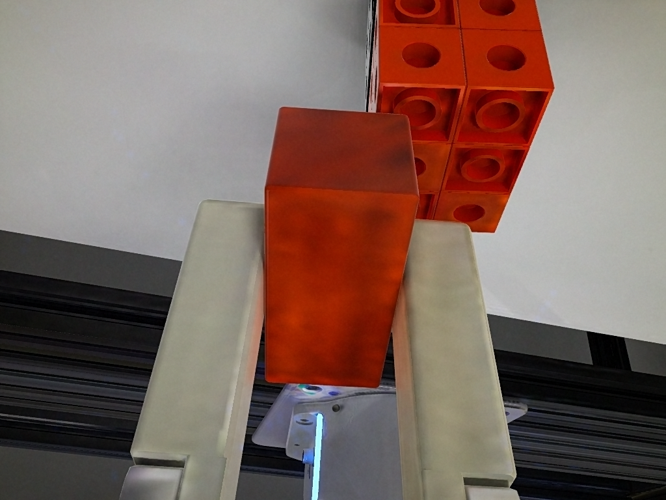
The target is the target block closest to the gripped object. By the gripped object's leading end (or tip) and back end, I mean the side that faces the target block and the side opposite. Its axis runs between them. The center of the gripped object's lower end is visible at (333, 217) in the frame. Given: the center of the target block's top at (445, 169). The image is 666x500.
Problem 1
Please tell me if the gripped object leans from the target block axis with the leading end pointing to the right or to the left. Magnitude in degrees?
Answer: left, 2.1 deg

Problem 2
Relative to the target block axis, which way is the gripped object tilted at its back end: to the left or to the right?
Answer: right

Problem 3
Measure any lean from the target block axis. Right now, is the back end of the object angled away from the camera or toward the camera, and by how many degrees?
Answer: Toward the camera, 15.2 degrees

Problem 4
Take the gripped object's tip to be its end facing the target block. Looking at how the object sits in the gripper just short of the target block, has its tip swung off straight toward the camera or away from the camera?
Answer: Its tip has swung 15.2° away from the camera.

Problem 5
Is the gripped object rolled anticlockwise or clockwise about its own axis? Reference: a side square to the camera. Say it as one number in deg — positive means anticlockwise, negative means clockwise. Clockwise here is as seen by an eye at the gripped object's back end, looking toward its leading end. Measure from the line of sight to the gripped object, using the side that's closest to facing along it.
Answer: -2.7

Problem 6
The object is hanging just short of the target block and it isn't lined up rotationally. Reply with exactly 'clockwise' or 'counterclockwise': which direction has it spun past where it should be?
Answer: clockwise

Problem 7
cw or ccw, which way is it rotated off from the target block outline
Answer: cw

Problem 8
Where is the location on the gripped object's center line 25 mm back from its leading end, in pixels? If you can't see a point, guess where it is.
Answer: (331, 290)

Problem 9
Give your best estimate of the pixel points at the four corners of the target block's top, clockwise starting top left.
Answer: (377, 81), (557, 87), (495, 234), (364, 229)

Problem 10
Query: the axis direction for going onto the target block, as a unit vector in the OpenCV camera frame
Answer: [0.04, -0.85, 0.53]

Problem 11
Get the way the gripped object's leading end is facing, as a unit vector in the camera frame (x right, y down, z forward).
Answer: [0.02, -0.67, 0.74]

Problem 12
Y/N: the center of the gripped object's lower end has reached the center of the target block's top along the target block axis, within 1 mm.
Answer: no

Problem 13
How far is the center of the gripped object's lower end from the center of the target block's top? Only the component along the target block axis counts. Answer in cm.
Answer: 1.52 cm

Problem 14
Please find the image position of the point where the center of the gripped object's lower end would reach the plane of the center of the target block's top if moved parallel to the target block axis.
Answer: (336, 169)
